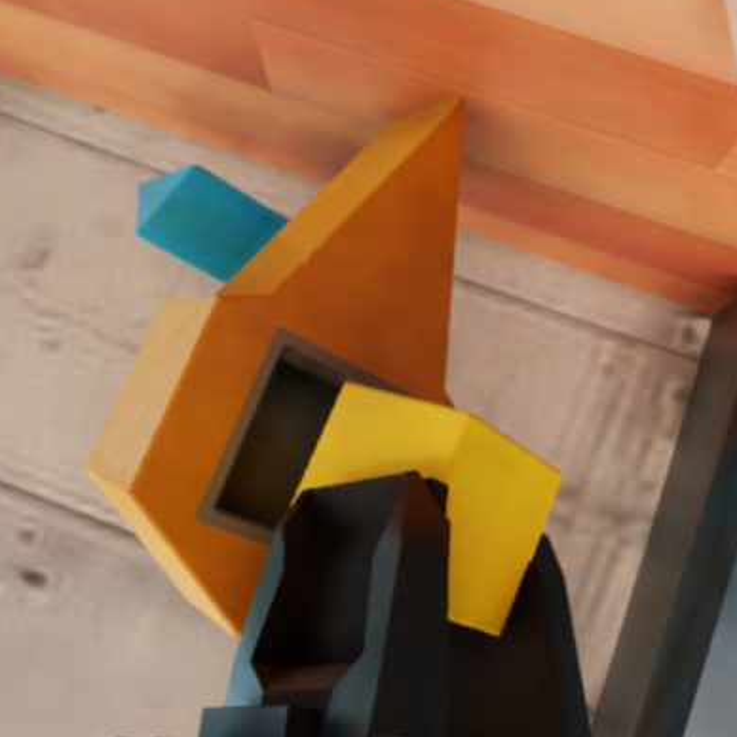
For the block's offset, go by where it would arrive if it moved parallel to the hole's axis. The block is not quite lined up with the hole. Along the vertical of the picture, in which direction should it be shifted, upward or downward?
Upward
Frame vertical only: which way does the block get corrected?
Toward the top
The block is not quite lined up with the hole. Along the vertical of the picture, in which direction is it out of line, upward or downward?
Downward
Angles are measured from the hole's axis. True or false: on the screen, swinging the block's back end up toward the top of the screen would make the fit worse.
False
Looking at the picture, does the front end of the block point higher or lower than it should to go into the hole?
higher
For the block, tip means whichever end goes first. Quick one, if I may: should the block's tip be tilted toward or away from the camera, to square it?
Away
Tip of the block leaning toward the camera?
Yes
